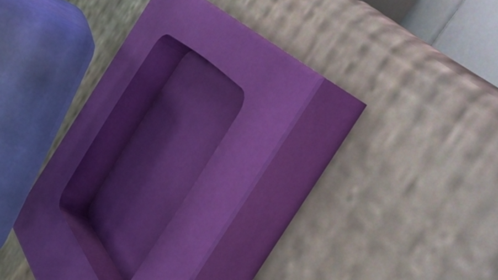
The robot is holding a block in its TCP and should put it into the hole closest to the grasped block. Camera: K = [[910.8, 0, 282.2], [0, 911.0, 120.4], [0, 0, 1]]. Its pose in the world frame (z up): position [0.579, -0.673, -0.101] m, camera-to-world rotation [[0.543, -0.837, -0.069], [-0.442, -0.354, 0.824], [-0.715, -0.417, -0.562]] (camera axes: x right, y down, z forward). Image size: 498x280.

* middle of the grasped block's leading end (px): (47, 122)
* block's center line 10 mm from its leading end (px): (17, 110)
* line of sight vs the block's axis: 83°
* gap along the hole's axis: 24 mm
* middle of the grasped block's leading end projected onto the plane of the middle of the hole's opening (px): (109, 152)
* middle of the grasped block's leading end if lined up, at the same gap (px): (77, 121)
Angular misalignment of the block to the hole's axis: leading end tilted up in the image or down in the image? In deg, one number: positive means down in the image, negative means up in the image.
-4
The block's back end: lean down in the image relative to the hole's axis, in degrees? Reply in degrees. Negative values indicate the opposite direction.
4
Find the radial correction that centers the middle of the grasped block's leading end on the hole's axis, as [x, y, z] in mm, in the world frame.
[8.7, -19.9, 0.0]
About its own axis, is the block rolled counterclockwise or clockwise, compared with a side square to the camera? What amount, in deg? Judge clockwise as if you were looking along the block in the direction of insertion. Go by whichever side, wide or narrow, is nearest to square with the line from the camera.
clockwise, 14°
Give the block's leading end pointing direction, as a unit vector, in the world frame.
[0.12, -0.23, -0.96]
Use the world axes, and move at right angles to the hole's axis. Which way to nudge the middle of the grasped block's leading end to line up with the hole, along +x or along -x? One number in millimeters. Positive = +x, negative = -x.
9
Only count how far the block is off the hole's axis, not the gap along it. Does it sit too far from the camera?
Yes.
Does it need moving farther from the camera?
No.
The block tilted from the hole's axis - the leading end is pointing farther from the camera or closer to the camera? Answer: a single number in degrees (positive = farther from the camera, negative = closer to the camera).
-15
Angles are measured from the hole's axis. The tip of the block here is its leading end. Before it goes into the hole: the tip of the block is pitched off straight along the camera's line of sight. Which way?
Toward the lens
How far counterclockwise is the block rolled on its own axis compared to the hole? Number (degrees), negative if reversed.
0
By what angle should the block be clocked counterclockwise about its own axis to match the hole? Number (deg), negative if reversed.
0
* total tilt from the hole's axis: 15°
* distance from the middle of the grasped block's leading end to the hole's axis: 22 mm
